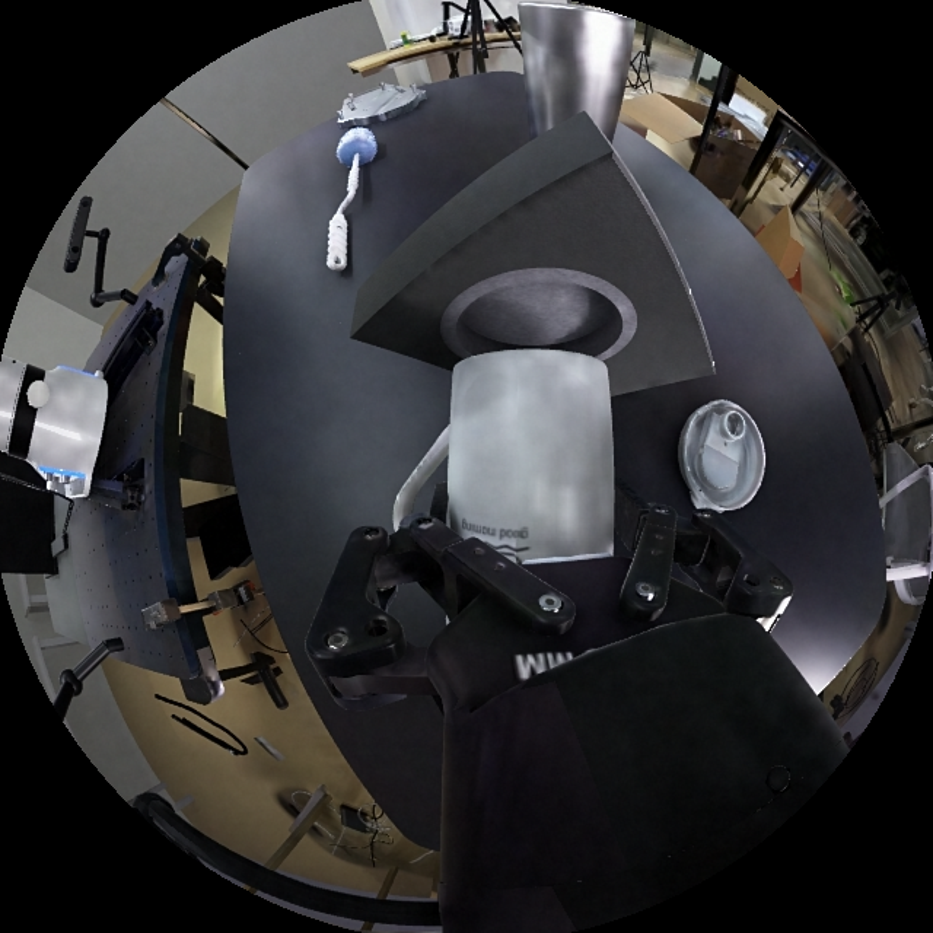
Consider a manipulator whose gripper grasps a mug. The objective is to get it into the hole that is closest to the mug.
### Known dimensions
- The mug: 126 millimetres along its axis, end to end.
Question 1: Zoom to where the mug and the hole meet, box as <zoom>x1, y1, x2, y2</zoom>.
<zoom>250, 190, 770, 710</zoom>
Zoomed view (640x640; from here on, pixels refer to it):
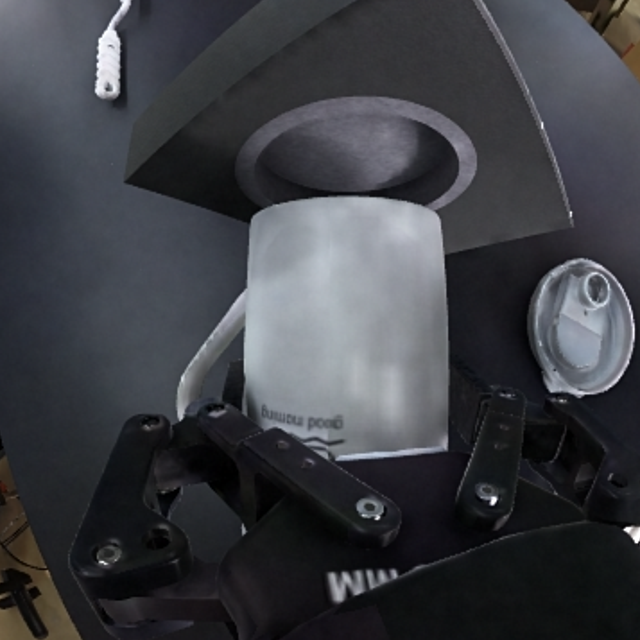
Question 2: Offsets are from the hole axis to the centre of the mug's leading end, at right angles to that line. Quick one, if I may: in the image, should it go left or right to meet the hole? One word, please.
right
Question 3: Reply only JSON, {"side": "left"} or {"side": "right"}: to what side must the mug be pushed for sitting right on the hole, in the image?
{"side": "right"}
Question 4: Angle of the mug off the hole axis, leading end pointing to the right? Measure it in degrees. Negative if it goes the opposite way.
2
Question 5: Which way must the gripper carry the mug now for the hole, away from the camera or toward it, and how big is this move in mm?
Toward the camera, 11.9 mm.
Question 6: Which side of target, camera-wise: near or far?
Far.
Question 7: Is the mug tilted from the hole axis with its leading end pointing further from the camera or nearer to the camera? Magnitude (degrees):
15 degrees nearer
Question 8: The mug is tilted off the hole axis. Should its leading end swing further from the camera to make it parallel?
Yes
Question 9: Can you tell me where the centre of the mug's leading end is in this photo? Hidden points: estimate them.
[346, 217]
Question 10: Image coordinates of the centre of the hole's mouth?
[358, 177]
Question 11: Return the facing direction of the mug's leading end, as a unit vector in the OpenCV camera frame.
[-0.02, -0.99, -0.12]
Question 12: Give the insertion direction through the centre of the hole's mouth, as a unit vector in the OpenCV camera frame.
[0.00, -0.99, 0.14]
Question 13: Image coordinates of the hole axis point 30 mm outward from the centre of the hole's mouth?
[365, 255]
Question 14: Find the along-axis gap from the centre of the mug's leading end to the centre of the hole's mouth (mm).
9.9
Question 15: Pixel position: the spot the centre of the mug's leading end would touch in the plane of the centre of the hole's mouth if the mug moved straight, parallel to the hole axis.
[344, 194]
